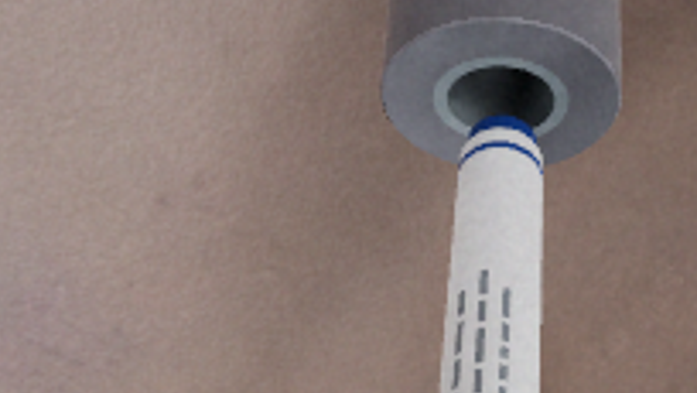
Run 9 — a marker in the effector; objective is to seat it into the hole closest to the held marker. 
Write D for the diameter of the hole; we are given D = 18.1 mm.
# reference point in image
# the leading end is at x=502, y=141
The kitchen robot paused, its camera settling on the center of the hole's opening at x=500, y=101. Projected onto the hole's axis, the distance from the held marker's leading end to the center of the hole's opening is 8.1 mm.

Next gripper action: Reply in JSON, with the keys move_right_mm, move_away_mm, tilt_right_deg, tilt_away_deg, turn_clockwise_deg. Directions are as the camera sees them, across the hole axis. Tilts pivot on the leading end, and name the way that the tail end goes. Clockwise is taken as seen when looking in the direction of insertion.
{"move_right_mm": -0.4, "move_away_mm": -0.2, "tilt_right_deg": 1, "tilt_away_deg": 15, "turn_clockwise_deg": 0}
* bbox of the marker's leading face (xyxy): [467, 113, 536, 168]
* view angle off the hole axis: 52°
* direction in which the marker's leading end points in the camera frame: [0.02, -0.74, 0.67]
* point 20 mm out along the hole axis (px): x=498, y=201
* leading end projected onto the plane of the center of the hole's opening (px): x=503, y=102
